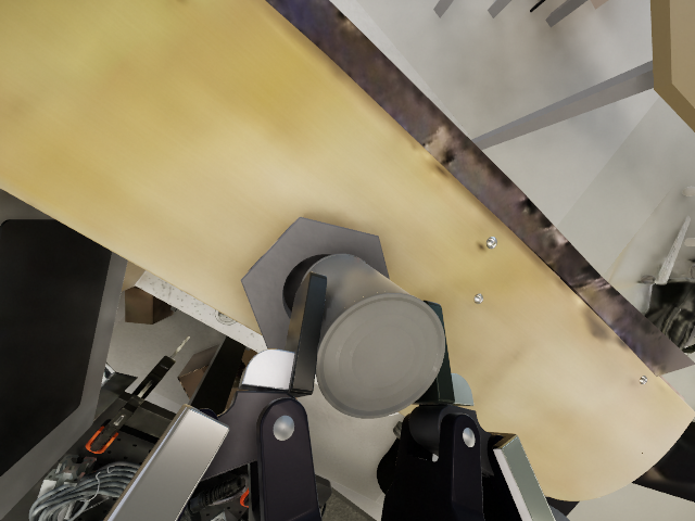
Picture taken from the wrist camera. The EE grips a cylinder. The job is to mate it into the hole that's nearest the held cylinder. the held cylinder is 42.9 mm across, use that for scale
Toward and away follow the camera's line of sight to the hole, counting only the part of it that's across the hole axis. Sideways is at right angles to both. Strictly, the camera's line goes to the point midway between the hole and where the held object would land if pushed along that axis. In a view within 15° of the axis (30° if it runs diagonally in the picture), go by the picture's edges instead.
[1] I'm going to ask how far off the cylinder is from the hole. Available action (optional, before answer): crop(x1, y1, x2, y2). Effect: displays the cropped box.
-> crop(210, 170, 420, 380)
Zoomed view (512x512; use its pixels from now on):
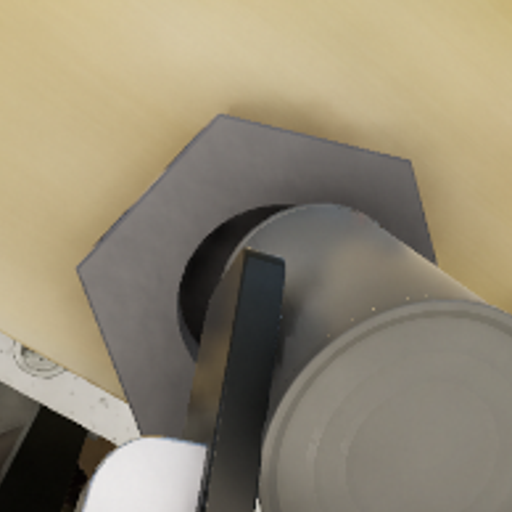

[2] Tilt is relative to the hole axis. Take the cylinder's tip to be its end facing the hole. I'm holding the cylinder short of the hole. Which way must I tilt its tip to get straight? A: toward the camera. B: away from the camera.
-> B

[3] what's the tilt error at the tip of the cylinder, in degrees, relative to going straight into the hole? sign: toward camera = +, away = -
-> +4°

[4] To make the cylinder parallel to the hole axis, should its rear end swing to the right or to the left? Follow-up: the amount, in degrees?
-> 0°

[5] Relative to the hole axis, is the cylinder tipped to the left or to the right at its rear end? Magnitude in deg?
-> 0°

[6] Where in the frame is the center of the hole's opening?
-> [280, 304]

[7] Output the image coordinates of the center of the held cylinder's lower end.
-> [316, 299]

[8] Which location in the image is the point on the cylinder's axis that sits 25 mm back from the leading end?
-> [347, 345]

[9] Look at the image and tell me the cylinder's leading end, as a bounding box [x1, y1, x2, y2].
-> [217, 203, 407, 389]

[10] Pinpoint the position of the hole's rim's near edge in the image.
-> [230, 218]

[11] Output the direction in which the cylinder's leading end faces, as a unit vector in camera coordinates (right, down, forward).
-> [-0.25, -0.21, 0.94]

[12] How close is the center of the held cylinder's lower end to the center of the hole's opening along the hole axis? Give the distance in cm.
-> 0.36 cm

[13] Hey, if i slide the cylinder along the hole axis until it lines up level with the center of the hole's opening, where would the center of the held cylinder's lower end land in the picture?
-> [313, 295]

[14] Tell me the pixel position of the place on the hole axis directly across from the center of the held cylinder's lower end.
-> [282, 309]

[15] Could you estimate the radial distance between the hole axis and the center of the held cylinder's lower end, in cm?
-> 0.76 cm
